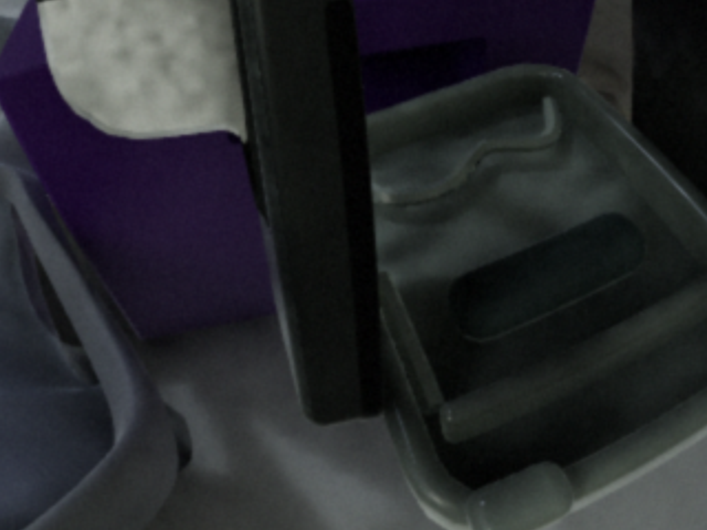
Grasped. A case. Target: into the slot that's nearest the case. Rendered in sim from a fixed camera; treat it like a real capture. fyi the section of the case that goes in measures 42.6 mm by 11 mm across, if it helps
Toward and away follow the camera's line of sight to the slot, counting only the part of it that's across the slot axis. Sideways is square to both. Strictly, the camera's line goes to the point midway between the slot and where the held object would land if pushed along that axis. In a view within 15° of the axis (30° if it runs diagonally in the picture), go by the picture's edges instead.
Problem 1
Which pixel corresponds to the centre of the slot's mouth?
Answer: [360, 88]
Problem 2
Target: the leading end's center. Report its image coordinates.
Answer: [429, 119]
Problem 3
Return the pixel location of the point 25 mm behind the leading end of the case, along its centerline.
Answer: [508, 235]
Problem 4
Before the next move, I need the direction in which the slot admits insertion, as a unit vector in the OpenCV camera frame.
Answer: [-0.20, -0.68, 0.70]
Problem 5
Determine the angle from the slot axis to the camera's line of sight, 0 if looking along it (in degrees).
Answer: 39
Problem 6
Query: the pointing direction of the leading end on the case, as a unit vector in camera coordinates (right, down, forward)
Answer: [-0.20, -0.63, 0.75]
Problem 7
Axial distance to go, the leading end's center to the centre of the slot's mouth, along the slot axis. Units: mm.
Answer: 8.6 mm
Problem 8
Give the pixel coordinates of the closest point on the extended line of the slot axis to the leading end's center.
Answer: [377, 121]
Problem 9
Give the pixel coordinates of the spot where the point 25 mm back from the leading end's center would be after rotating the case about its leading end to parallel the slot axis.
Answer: [504, 246]
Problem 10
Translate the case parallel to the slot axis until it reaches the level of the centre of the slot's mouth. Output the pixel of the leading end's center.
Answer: [409, 87]
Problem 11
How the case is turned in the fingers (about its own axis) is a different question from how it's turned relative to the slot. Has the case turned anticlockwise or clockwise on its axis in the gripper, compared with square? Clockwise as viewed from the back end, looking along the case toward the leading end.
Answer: anticlockwise
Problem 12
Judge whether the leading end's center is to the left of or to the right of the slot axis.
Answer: right
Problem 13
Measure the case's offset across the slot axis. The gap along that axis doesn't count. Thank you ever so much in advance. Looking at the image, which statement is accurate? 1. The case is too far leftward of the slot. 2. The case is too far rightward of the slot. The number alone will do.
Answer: 2
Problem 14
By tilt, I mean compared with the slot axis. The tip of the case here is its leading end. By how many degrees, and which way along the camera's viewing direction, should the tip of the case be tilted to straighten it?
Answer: 4° toward the camera
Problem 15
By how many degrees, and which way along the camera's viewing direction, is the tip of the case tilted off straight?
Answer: 4° away from the camera
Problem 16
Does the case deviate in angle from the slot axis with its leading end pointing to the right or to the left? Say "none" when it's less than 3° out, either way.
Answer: none
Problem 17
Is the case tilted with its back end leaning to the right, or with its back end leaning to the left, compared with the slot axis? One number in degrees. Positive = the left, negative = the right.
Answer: -2
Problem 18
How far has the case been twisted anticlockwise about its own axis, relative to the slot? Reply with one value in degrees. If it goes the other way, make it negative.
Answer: +11
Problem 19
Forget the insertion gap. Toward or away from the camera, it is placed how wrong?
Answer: Too far away from the camera
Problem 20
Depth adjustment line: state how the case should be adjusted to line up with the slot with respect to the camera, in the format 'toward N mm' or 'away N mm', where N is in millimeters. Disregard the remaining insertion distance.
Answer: toward 4.9 mm
